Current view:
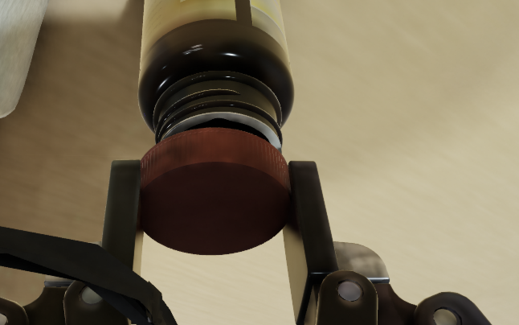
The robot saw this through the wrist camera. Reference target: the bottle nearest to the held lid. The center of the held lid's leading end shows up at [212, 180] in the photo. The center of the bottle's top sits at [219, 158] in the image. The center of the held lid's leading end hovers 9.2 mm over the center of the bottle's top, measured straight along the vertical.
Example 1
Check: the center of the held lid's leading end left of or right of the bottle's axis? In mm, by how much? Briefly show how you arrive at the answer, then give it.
Leading end at [212, 180], bottle at [219, 158]
Gap along the axis ≈ 9.2 mm
Pushed straight on, it lands at [211, 155]
Its miss has a component of 7.7 px left
Scale that way ≈ 3.6 px/mm
Offset = 7.7 / 3.6 = 2.1 mm
Answer: left, 2.1 mm
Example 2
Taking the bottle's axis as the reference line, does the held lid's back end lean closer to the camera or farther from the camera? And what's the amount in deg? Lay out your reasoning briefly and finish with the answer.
If it were straight, the held lid would be seen about 51° from end-on
It's seen about 50° from end-on
Its back end leans 51 - 50 = 1° closer to the camera, so its leading end points farther from the camera
Answer: closer, 1°
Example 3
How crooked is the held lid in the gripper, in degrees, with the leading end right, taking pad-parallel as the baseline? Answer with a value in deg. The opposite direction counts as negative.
0
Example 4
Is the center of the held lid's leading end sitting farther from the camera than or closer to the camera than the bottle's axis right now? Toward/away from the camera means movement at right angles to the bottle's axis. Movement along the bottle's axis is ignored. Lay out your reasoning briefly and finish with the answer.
Leading end at [212, 180], bottle at [219, 158]
Gap along the axis ≈ 9.2 mm
Pushed straight on, it lands at [211, 155]
Its miss has a component of 3.7 px closer to the camera
Scale that way ≈ 2.39 px/mm
Offset = 3.7 / 2.39 = 1.5 mm
Answer: closer
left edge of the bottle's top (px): [156, 161]
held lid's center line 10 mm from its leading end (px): [213, 210]
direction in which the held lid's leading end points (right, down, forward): [-0.03, -0.77, 0.64]
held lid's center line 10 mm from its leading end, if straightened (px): [213, 211]
